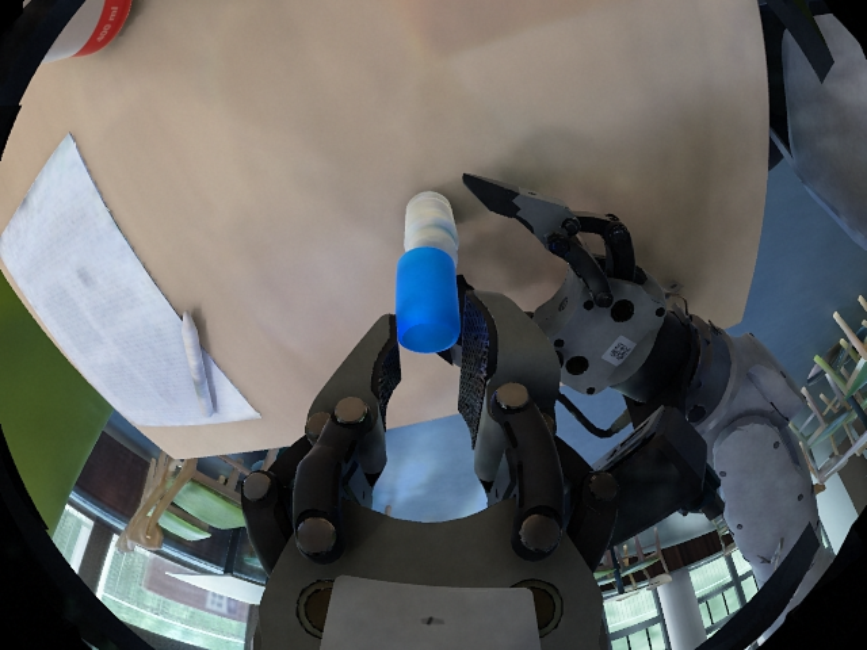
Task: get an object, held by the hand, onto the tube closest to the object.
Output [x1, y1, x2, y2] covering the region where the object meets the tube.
[350, 220, 490, 360]
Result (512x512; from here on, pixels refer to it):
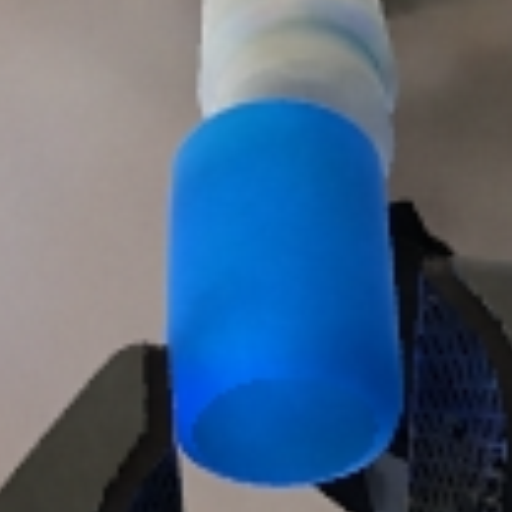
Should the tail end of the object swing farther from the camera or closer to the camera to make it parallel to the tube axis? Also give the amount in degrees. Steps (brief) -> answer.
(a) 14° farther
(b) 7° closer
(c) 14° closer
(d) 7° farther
If it were straight, the object would be seen about 30° from end-on
It's seen about 44° from end-on
Its tail end leans 44 - 30 = 14° farther from the camera, so its leading end points closer to the camera
So: c
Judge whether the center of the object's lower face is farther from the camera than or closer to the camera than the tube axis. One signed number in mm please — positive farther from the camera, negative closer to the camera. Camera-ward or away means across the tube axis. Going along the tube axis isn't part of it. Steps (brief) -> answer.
Leading end at [276, 178], tube at [304, 152]
Gap along the axis ≈ 5.2 mm
Pushed straight on, it lands at [275, 156]
Its miss has a component of 2.3 px farther from the camera
Scale that way ≈ 7.32 px/mm
Offset = 2.3 / 7.32 = 0.3 mm
So: 0.3
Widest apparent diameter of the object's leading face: 212 px
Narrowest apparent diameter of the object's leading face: 152 px
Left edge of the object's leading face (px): [171, 184]
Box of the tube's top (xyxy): [213, 70, 395, 229]
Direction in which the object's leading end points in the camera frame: [-0.04, -0.80, 0.60]
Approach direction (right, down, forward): [-0.04, -0.63, 0.78]
